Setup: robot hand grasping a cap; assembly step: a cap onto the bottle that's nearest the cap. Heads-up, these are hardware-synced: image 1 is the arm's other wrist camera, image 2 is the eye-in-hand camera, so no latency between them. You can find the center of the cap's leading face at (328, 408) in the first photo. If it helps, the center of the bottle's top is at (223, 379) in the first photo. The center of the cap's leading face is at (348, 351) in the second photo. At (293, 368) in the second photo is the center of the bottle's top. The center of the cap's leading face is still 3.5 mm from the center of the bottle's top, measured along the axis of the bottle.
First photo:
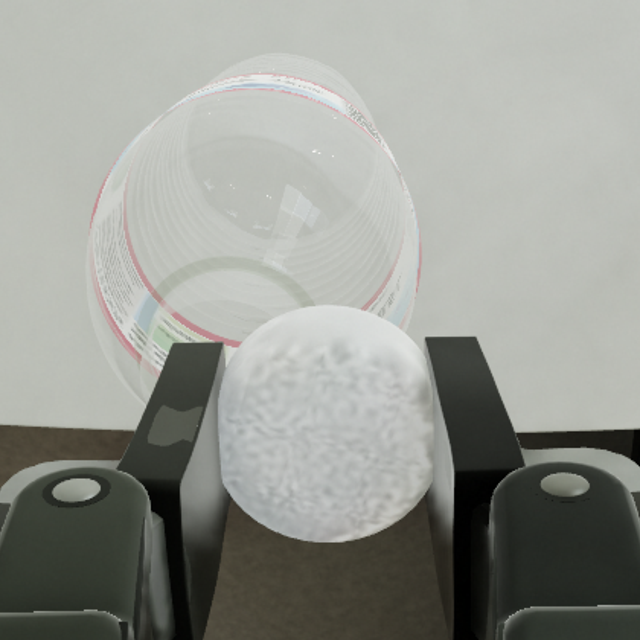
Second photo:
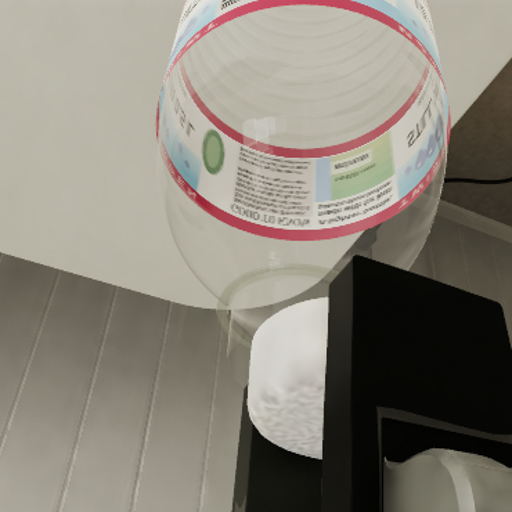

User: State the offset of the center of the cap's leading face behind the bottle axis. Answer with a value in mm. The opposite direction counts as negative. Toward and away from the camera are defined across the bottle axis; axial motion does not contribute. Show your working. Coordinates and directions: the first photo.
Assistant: The first photo: leading end at (328, 408), bottle at (223, 379)
The second photo: leading end at (348, 351), bottle at (293, 368)
Let g be the gap along the axis, d the offset away from the first photo's camera, and s the offset to the right in the first photo
s ≈ 14.0 mm
In the first photo it looks 0.5 mm out along the axis: 0.42 g + 0.9 d - 0.13 s = 0.5
In the second photo it looks -2.7 mm out along the axis: 0.87 g + 0.26 d - 0.43 s = -2.7
Solving: g = 3.5 mm, d = 0.9 mm
Answer: 0.9
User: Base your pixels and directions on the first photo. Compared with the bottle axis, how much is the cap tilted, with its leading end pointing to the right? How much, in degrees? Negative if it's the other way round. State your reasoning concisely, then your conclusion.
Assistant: Leading end at (328, 408)
10 mm back along its center line: (327, 443)
If it were straight, that would be at (328, 445)
The difference has a component of 1.9 px to the left
At about 8.42 px/mm, that's 1.9 / 8.42 = 0.2 mm
Its back end leans asin(0.2 / 10) = 1° that way, so its leading end points to the right
Answer: 1
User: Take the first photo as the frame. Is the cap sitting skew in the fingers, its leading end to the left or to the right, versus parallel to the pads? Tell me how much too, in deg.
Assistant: 0°
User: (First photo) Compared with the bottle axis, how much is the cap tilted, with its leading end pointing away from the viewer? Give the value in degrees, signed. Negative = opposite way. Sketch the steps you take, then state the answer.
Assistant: If it were straight, the cap would be seen about 26° from end-on
It's seen about 24° from end-on
Its back end leans 26 - 24 = 2° toward the viewer, so its leading end points away from the viewer
Answer: 2
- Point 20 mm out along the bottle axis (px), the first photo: (205, 451)
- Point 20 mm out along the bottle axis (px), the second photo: (289, 488)
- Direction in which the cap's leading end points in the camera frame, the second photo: [0.09, -0.79, 0.61]
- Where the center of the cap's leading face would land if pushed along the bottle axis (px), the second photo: (347, 331)
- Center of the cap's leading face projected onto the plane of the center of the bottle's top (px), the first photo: (328, 397)
